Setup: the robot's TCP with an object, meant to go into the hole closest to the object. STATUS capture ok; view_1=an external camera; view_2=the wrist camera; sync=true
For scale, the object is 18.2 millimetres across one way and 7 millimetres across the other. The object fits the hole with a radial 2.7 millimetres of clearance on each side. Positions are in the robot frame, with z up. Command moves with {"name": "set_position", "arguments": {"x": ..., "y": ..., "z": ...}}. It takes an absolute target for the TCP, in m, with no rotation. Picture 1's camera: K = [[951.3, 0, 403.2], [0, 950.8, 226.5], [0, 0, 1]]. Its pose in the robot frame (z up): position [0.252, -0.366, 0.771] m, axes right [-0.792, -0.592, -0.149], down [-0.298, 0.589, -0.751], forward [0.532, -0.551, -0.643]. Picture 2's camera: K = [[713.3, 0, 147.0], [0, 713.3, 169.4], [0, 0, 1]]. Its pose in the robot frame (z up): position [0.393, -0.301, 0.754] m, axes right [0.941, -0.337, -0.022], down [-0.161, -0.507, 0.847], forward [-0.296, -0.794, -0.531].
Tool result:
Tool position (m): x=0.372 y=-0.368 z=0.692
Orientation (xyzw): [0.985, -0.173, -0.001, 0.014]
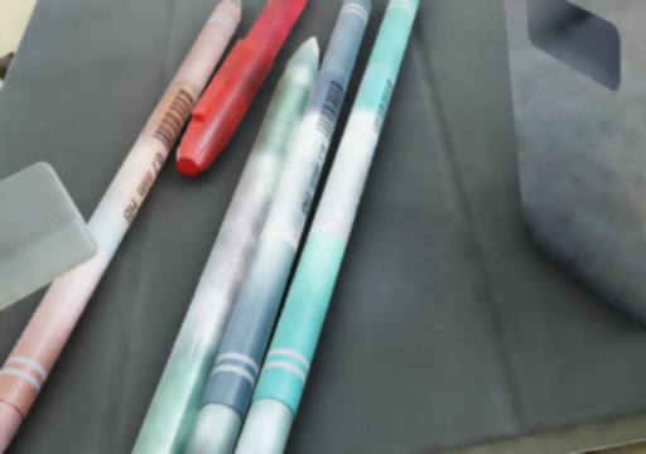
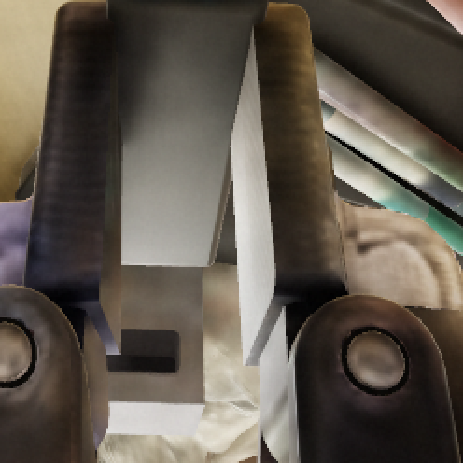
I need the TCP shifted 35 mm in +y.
{"name": "set_position", "arguments": {"x": 0.372, "y": -0.333, "z": 0.692}}
